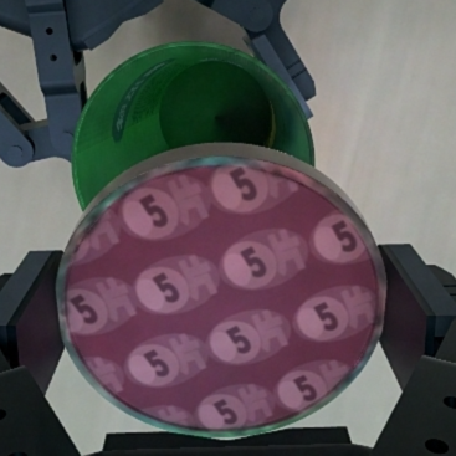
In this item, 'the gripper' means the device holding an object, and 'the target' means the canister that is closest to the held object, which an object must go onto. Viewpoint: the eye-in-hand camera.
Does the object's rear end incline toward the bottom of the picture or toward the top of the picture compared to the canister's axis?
Down
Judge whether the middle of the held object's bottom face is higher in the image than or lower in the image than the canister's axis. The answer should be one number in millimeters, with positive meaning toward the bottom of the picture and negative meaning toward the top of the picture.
23.1
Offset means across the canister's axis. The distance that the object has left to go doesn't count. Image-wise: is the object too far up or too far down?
Too far down
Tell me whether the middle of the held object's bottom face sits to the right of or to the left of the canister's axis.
Right
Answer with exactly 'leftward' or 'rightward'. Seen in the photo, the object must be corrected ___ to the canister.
leftward
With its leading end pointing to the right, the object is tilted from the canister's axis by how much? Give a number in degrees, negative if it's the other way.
-1
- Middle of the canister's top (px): [193, 164]
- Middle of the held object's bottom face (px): [222, 289]
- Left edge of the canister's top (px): [69, 165]
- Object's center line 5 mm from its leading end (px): [222, 302]
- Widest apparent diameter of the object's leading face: 317 px
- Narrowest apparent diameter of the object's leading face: 270 px
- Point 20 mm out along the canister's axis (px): [189, 177]
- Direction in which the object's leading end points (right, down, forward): [-0.03, -0.37, 0.93]
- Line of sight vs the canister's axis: 9 degrees
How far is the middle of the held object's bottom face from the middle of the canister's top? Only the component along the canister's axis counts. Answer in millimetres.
Unclear when looking along the axis: about 22 to 41 mm. A side view would help.
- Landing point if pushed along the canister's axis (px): [223, 247]
